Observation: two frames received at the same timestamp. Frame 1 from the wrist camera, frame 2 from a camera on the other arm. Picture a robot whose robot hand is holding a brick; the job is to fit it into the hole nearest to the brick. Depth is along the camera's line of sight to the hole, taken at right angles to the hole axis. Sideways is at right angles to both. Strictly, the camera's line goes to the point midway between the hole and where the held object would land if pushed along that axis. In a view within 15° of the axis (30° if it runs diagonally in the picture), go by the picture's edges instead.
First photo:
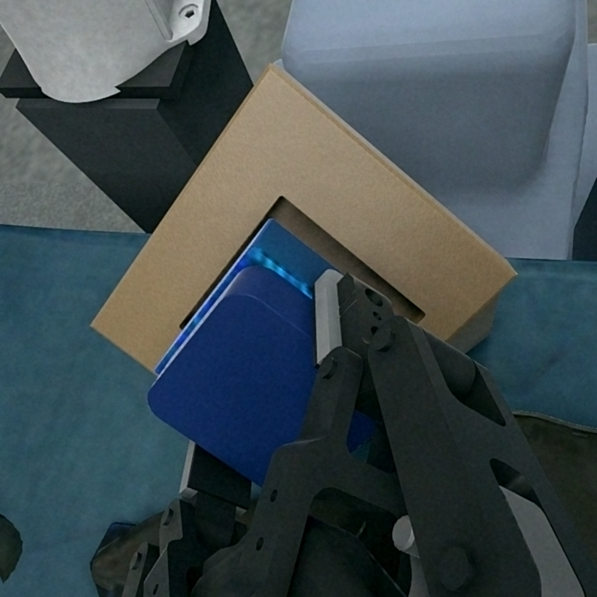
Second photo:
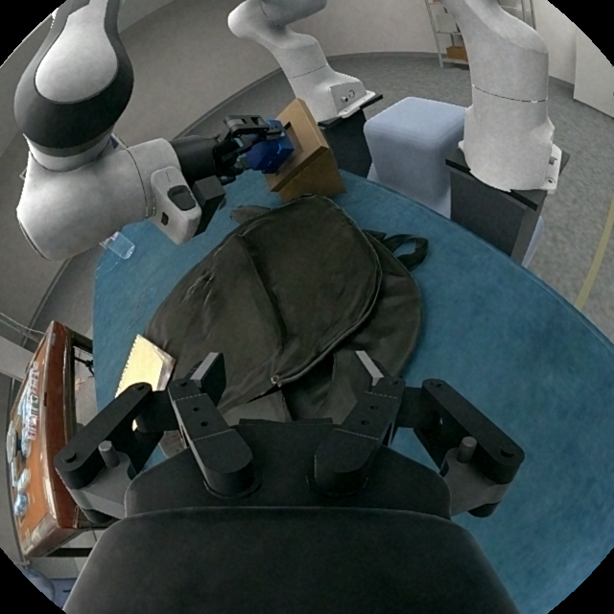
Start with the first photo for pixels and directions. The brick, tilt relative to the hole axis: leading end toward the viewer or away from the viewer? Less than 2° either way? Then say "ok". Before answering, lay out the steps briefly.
Leading end at x=292, y=332
30 mm back along its center line: x=272, y=384
If it were straight, that would be at x=276, y=372
The difference has a component of 13.0 px away from the viewer
At about 2.77 px/mm, that's 13.0 / 2.77 = 4.7 mm
Its tail end leans asin(4.7 / 30) = 9° that way, so its leading end points toward the viewer
=> Toward
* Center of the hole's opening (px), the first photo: x=297, y=320
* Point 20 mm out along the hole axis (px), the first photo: x=288, y=343
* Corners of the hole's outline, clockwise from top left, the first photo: x=280, y=194, x=427, y=314, x=310, y=428, x=178, y=326
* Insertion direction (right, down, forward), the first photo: [0.15, -0.35, 0.92]
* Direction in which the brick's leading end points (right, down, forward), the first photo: [0.20, -0.48, 0.85]
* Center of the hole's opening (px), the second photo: x=282, y=148
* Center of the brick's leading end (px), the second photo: x=277, y=147
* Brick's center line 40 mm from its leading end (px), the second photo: x=255, y=146
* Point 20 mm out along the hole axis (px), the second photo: x=273, y=146
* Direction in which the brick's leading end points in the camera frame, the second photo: [0.74, -0.30, 0.60]
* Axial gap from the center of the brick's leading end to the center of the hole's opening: 11.4 mm
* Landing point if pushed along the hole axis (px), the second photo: x=282, y=148
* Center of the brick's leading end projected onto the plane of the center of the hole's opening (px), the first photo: x=296, y=320
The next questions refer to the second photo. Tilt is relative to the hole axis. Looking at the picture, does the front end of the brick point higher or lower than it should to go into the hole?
higher
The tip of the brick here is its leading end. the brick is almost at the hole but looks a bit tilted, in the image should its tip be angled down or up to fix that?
its tip should be angled down.
